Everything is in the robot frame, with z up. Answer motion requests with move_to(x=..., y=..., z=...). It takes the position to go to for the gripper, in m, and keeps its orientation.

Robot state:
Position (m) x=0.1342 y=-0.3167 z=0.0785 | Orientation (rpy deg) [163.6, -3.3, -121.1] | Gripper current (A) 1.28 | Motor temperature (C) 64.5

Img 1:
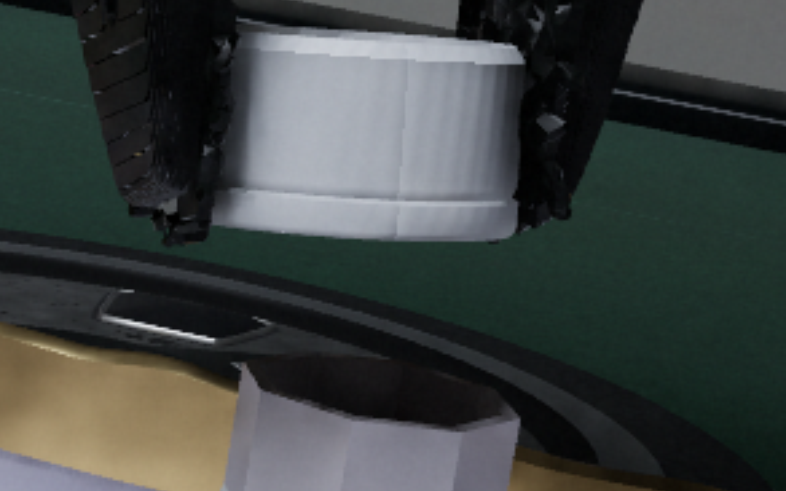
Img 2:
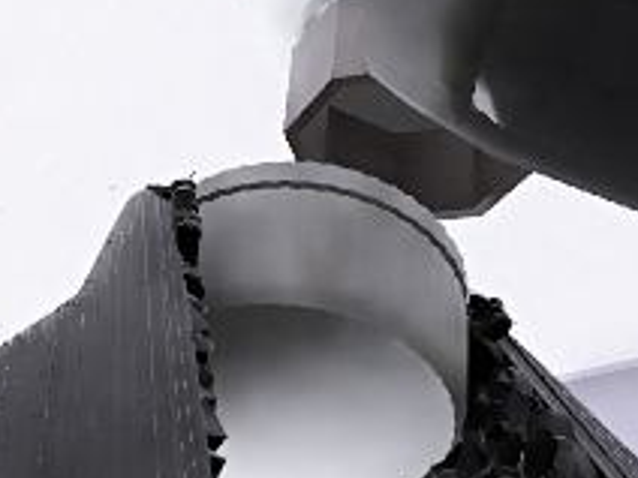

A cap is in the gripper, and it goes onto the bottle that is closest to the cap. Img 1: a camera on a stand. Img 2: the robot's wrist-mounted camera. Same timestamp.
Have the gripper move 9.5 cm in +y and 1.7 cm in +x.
move_to(x=0.1512, y=-0.2217, z=0.0785)
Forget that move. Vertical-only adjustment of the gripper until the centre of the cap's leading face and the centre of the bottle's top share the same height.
move_to(x=0.1342, y=-0.3167, z=0.0634)
